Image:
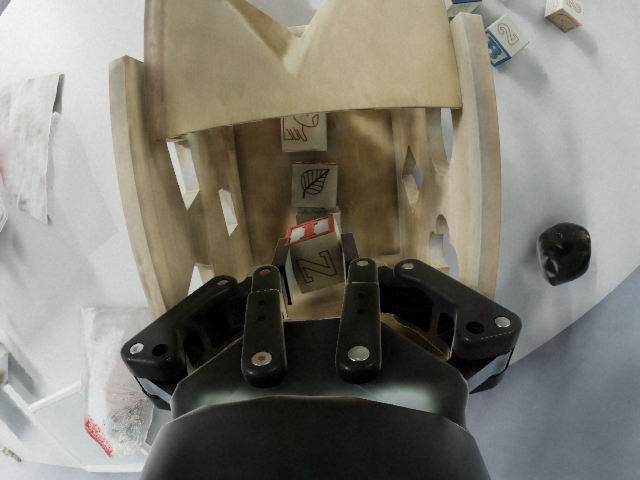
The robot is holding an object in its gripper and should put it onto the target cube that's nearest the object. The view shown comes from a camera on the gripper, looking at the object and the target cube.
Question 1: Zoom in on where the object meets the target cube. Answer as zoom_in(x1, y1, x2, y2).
zoom_in(260, 210, 370, 320)
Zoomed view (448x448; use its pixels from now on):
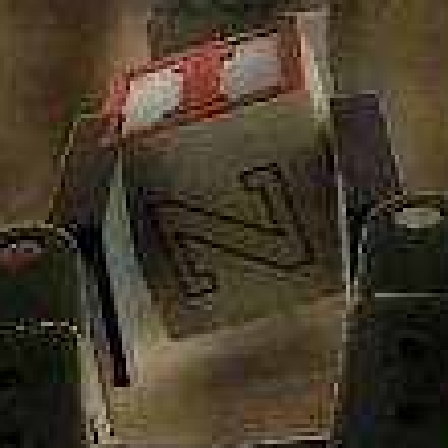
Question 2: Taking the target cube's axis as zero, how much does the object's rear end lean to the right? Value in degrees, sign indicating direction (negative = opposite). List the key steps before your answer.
Leading end at [237, 134]
30 mm back along its center line: [234, 223]
If it were straight, that would be at [231, 197]
The difference has a component of 3.5 px to the right
At about 7.67 px/mm, that's 3.5 / 7.67 = 0.5 mm
Its rear end leans asin(0.5 / 30) = 1° that way, so its leading end points to the left
So: 1
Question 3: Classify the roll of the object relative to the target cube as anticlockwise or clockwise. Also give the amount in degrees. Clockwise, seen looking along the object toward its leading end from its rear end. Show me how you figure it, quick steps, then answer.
Across its leading end, its midline runs from [147, 162] to [329, 105]
Matched to the target cube, that would run from [142, 138] to [334, 129]
So it's rolled about 16° anticlockwise
So: anticlockwise, 16 degrees
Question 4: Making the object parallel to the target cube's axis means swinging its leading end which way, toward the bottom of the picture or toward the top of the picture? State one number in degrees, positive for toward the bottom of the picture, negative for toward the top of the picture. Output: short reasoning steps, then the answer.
Leading end at [237, 134]
30 mm back along its center line: [234, 223]
If it were straight, that would be at [231, 197]
The difference has a component of 26.0 px toward the bottom of the picture
At about 7.22 px/mm, that's 26.0 / 7.22 = 3.6 mm
Its rear end leans asin(3.6 / 30) = 7° that way, so its leading end points toward the top of the picture
So: 7
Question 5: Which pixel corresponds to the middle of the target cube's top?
[241, 101]
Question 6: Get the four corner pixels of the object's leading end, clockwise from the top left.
[111, 73], [298, 13], [359, 192], [182, 245]
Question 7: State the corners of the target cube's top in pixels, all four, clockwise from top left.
[144, 18], [330, 9], [336, 183], [157, 190]
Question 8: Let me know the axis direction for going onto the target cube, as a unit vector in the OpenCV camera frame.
[0.02, -0.27, 0.96]
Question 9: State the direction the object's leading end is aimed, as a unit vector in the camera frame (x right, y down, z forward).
[0.01, -0.38, 0.92]
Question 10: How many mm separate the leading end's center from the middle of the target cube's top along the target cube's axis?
Can't tell exactly from nearly end-on: roughly 16 to 38 mm. A look from the side would help.
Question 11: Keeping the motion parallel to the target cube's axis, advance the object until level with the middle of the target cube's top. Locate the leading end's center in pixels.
[240, 103]
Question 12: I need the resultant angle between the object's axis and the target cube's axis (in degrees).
7 degrees
